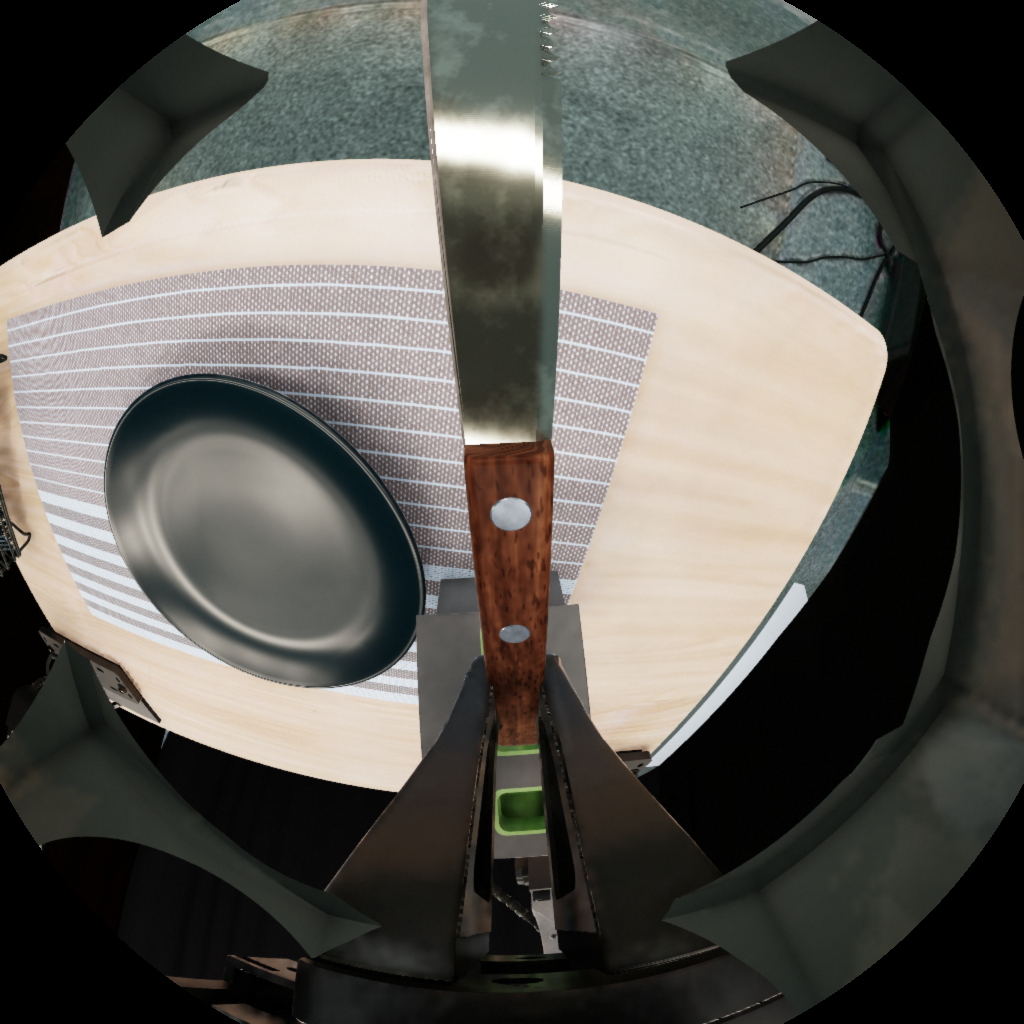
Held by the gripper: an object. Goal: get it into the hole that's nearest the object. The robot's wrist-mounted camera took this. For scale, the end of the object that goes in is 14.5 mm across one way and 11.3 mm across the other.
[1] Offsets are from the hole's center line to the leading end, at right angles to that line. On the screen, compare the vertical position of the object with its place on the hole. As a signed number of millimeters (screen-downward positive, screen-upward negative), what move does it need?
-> +1.8 mm
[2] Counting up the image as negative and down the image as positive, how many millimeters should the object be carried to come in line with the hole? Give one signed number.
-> +1.8 mm
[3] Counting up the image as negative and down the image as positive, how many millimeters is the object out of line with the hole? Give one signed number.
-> -1.8 mm
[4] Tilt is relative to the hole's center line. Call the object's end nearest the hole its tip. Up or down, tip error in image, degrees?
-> Down 28°
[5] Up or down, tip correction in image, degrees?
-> Up 28°
